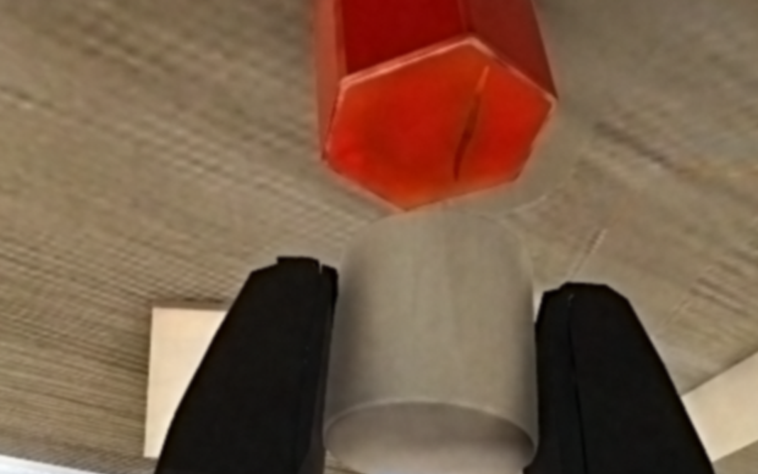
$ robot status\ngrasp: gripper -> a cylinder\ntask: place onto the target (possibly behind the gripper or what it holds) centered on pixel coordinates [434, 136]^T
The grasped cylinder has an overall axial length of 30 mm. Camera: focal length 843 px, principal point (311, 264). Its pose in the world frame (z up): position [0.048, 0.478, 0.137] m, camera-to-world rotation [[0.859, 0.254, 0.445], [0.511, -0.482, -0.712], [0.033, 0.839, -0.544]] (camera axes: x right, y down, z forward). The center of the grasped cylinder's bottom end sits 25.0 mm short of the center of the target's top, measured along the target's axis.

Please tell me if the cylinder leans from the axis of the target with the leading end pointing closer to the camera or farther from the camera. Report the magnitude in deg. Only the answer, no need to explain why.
3 deg farther
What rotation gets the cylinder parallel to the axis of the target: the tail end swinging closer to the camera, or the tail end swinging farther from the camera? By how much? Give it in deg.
3 deg farther
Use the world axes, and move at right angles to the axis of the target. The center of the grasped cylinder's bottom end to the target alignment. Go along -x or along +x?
+x
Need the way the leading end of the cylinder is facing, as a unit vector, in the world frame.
[0.14, 0.05, -0.99]
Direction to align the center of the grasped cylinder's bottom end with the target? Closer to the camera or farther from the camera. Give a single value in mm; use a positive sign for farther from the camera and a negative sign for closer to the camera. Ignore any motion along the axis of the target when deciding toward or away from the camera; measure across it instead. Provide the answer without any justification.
-1.5
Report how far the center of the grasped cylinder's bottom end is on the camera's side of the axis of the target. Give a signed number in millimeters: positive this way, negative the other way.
-1.5
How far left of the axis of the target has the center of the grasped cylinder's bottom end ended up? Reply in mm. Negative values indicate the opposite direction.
+2.9
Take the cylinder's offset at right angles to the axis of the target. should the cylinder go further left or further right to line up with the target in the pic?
further right
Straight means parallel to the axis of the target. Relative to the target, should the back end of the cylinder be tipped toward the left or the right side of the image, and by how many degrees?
Toward the right side, 8 degrees
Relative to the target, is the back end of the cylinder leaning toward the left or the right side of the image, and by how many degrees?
Toward the left side, 8 degrees
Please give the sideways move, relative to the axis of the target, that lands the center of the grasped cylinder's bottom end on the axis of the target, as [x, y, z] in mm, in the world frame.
[1.1, 3.1, 0.0]
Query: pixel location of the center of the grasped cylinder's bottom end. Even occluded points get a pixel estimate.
(434, 267)
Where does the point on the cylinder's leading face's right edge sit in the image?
(532, 265)
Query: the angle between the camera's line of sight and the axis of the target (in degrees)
49
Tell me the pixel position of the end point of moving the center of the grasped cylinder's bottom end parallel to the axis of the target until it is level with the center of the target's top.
(418, 144)
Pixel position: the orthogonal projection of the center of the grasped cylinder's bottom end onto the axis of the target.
(452, 259)
